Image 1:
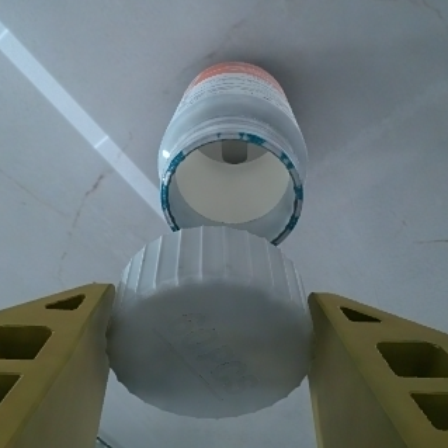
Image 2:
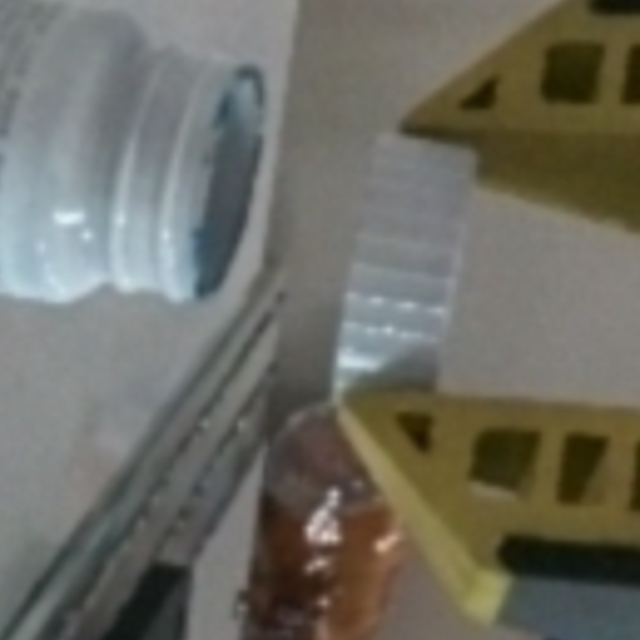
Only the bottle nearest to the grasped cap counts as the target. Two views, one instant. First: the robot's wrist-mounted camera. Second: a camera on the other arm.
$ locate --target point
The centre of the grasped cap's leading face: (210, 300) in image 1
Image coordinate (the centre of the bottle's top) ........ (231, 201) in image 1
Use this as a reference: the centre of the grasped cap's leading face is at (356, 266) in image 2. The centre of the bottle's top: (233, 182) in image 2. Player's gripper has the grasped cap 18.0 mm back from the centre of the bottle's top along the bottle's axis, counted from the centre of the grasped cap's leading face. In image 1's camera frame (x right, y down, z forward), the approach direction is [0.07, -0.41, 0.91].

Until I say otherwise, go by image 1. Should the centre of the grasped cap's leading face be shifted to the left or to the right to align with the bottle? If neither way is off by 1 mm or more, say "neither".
Right

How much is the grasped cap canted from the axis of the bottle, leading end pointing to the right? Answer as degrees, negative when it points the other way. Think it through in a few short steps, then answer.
Leading end at (210, 300)
10 mm back along its center line: (210, 336)
If it were straight, that would be at (207, 333)
The difference has a component of 3.1 px to the right
At about 4.87 px/mm, that's 3.1 / 4.87 = 0.6 mm
Its back end leans asin(0.6 / 10) = 3° that way, so its leading end points to the left
Final answer: -3

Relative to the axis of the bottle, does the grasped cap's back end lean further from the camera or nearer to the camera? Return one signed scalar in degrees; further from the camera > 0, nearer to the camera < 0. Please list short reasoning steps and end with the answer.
Leading end at (210, 300)
10 mm back along its center line: (210, 336)
If it were straight, that would be at (207, 333)
The difference has a component of 3.0 px further from the camera
At about 3.71 px/mm, that's 3.0 / 3.71 = 0.8 mm
Its back end leans asin(0.8 / 10) = 5° that way, so its leading end points nearer to the camera
Final answer: 5

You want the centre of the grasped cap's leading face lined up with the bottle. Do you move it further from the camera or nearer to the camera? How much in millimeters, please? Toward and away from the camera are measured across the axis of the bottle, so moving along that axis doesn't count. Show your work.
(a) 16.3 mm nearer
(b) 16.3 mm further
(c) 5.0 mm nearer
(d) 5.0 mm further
Image 1: leading end at (210, 300), bottle at (231, 201)
Image 2: leading end at (356, 266), bottle at (233, 182)
Let g be the gap along the axis, d the offset away from image 1's camera, and s the offset to the right in image 1
s ≈ -3.3 mm
In image 1 it looks 22.7 mm out along the axis: 0.46 g + 0.89 d + 0.03 s = 22.7
In image 2 it looks 20.5 mm out along the axis: 0.98 g + 0.19 d + 0.07 s = 20.5
Solving: g = 18.0 mm, d = 16.3 mm
Final answer: a
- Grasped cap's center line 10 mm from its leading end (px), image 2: (421, 277)
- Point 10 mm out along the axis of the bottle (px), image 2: (300, 196)
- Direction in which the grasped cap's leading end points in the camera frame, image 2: [-0.97, -0.17, -0.16]
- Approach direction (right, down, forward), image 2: [-0.98, -0.20, -0.06]
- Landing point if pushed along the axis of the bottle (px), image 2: (239, 244)
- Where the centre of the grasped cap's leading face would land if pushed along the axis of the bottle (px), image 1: (214, 255)
